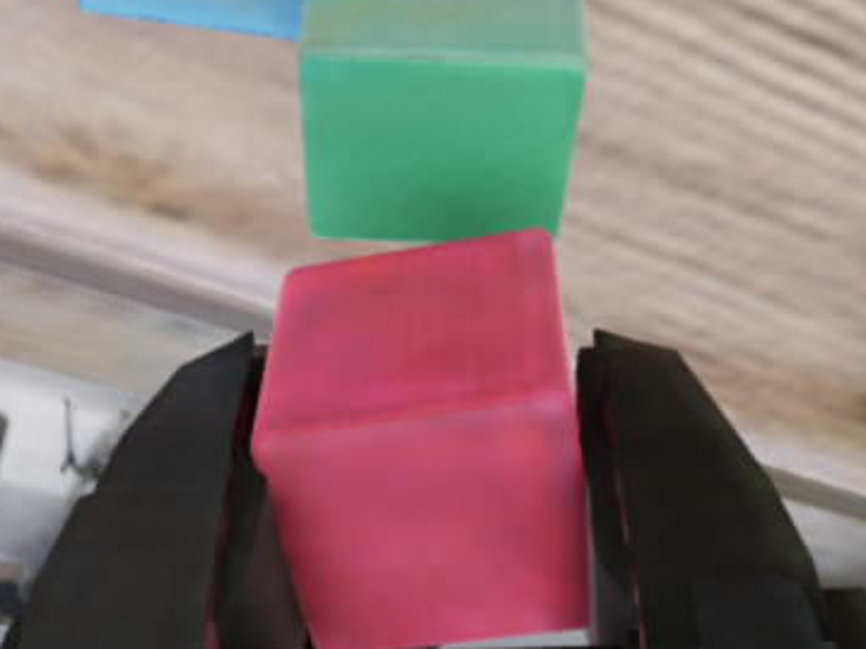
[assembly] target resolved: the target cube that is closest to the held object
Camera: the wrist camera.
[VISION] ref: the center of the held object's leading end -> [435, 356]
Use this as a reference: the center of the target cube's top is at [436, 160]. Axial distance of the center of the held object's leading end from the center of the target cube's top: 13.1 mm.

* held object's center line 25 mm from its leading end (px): [434, 506]
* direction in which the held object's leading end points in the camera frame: [0.07, -0.56, 0.83]

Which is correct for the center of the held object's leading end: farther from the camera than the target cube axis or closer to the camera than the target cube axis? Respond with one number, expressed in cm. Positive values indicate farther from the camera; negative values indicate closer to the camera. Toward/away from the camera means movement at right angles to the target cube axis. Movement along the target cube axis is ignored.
+1.81

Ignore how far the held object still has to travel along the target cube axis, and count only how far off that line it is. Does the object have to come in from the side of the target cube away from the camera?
Yes

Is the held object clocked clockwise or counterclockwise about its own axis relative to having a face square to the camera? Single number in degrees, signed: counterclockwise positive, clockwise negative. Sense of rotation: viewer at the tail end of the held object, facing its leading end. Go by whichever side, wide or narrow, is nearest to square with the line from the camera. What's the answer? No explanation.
+10

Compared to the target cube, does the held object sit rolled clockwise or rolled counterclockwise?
counterclockwise

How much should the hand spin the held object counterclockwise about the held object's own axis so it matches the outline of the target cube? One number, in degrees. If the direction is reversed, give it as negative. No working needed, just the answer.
-12

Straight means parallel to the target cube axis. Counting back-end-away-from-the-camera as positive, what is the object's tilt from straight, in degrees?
-19 degrees

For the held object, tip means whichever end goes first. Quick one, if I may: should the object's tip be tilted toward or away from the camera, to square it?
Toward

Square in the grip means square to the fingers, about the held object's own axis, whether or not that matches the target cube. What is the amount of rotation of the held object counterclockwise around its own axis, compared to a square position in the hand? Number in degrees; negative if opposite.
+6
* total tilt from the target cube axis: 19 degrees
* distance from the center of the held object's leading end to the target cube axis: 1.81 cm
